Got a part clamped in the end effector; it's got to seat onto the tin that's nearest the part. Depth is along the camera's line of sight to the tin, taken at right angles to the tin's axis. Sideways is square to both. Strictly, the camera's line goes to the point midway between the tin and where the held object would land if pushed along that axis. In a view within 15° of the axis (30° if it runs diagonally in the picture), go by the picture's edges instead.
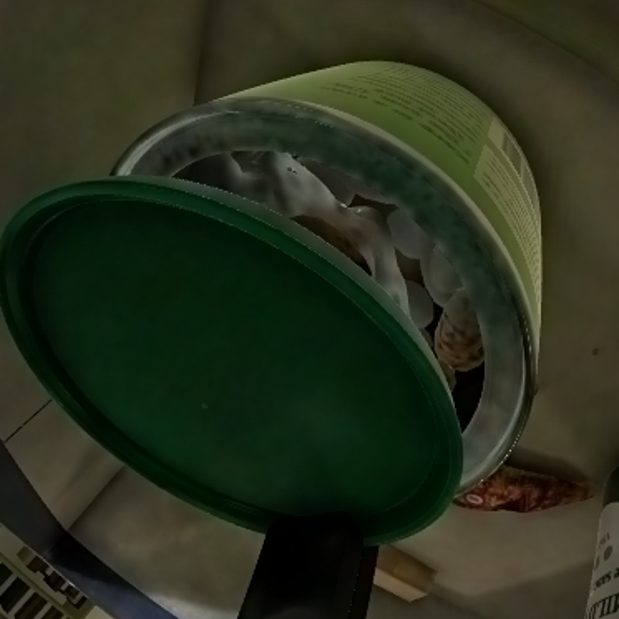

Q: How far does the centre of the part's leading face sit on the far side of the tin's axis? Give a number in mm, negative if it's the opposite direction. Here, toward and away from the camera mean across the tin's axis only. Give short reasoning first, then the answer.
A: Leading end at (207, 400), tin at (272, 359)
Gap along the axis ≈ 10.0 mm
Pushed straight on, it lands at (238, 365)
Its miss has a component of 26.0 px farther from the camera
Scale that way ≈ 3.27 px/mm
Offset = 26.0 / 3.27 = 8.0 mm
Answer: 8.0
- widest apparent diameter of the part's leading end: 486 px
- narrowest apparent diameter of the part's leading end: 277 px
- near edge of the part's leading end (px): (332, 237)
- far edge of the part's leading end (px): (160, 461)
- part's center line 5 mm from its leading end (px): (194, 422)
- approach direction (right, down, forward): [0.53, -0.60, 0.60]
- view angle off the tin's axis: 52°
